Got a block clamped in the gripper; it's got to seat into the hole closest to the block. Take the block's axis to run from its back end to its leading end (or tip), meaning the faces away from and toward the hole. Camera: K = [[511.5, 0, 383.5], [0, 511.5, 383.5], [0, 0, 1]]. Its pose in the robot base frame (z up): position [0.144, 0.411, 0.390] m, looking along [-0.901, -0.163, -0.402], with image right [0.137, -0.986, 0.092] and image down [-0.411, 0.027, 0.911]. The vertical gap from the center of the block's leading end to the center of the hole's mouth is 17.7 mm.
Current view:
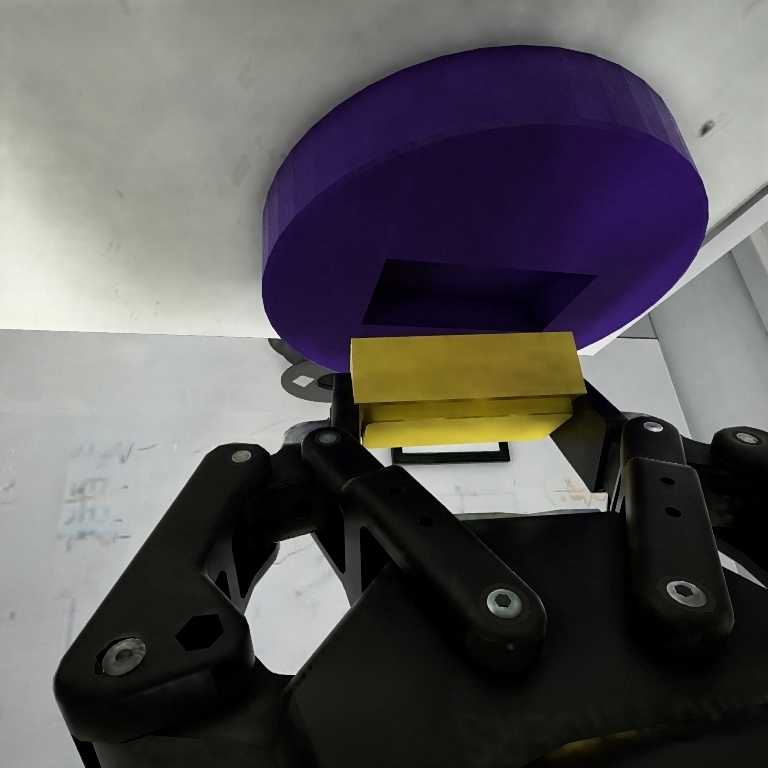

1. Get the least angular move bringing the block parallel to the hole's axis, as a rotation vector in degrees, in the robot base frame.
[1, 2, 0]
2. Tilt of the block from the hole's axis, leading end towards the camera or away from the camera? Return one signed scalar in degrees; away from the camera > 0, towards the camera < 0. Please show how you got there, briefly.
Leading end at (452, 358)
20 mm back along its center line: (461, 419)
If it were straight, that would be at (462, 419)
The difference has a component of 0.5 px away from the camera
At about 1.09 px/mm, that's 0.5 / 1.09 = 0.5 mm
Its back end leans asin(0.5 / 20) = 1° that way, so its leading end points towards the camera
Answer: -1
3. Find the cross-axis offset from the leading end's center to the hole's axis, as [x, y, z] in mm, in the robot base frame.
[5.4, -8.4, 0.0]
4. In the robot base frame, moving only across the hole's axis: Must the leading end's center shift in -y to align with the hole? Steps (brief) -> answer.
Move right ≈ 9.8 mm, along [0.36, -0.93, 0.00]
Move away from the camera ≈ -2.1 mm, along [-0.93, -0.36, 0.00]
y: 9.8 × -0.93 + -2.1 × -0.36 = -8.4 mm
Answer: yes
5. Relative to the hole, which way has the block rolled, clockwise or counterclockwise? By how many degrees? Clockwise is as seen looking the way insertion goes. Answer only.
counterclockwise, 10°
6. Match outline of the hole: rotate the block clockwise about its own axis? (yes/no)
yes
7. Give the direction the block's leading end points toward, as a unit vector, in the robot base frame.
[0.03, -0.01, -1.00]
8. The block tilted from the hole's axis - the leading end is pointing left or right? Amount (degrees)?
right, 1°
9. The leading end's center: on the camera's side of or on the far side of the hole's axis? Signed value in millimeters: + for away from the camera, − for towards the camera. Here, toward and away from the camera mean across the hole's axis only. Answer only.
2.1
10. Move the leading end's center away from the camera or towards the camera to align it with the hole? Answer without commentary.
towards
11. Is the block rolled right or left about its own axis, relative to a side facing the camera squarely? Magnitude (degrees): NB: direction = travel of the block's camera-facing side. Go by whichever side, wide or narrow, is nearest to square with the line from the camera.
right, 15°
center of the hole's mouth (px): (474, 300)
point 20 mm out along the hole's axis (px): (485, 356)
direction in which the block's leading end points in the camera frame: [-0.07, -0.92, 0.38]
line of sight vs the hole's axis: 59°
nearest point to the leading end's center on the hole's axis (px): (484, 350)
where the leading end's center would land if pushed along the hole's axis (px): (445, 310)
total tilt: 2°
